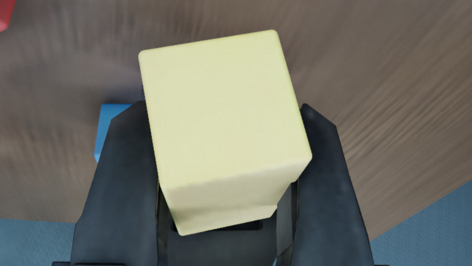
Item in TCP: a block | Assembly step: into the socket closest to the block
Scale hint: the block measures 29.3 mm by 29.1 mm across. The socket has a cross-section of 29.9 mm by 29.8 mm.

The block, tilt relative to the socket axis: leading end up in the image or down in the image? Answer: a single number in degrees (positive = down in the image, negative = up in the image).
8
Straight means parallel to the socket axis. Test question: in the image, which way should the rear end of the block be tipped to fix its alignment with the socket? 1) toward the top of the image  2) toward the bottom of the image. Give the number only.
2
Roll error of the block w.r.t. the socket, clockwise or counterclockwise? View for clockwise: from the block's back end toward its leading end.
Counterclockwise
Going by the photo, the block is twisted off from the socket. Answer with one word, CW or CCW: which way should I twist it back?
CW
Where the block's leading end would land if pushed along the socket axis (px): (216, 183)
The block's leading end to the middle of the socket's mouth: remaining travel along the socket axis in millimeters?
Unclear from nearly end-on: probably 2 to 18 mm. A look from the side would help.
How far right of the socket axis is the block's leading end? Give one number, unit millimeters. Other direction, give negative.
0
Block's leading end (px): (216, 181)
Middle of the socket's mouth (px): (216, 184)
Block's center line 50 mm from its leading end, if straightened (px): (219, 156)
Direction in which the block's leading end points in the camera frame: [-0.06, 0.34, 0.94]
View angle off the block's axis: 14°
